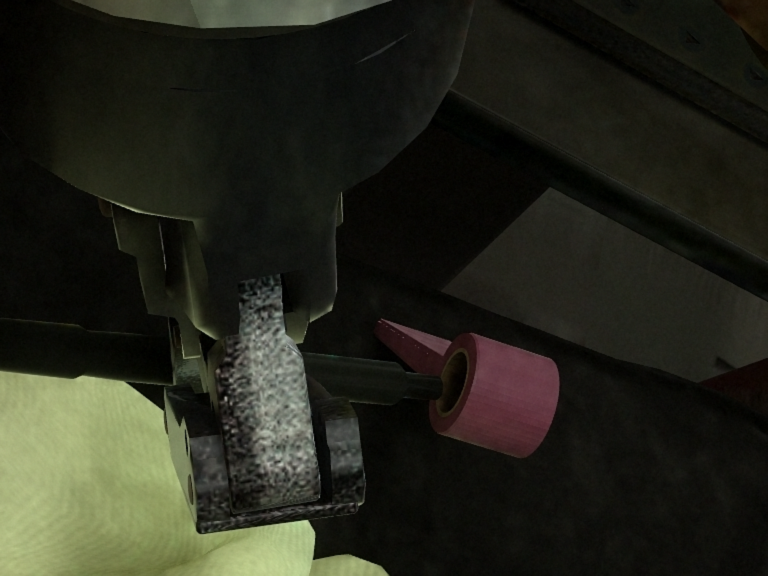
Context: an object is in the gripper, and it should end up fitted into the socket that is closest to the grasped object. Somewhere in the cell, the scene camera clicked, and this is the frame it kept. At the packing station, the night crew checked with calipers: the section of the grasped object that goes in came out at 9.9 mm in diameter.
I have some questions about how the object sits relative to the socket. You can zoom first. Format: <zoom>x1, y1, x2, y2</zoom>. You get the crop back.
<zoom>320, 270, 550, 500</zoom>
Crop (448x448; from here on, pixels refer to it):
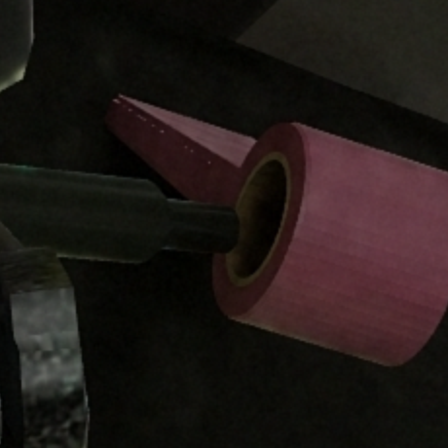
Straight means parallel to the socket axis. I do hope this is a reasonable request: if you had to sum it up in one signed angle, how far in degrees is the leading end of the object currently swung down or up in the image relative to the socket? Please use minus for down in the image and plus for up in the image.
+9°
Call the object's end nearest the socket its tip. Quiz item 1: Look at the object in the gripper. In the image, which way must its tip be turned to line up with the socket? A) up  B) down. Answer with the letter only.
B
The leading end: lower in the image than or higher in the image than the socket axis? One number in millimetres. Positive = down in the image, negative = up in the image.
2
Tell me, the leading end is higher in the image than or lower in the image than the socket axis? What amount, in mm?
lower, 2 mm
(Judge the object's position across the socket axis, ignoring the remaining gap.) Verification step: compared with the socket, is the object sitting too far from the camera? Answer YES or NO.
YES
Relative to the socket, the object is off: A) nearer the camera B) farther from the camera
B
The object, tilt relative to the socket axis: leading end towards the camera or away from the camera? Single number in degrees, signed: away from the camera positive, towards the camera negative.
19
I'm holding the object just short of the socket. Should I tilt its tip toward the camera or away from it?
Toward the camera.
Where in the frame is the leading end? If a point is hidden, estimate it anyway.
(224, 229)
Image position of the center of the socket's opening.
(257, 218)
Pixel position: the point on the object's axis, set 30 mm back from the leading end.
(25, 209)
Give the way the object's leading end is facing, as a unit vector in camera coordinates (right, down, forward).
[0.78, 0.11, 0.61]
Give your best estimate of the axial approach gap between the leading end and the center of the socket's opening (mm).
3 mm
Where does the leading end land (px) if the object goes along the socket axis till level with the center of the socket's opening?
(242, 235)
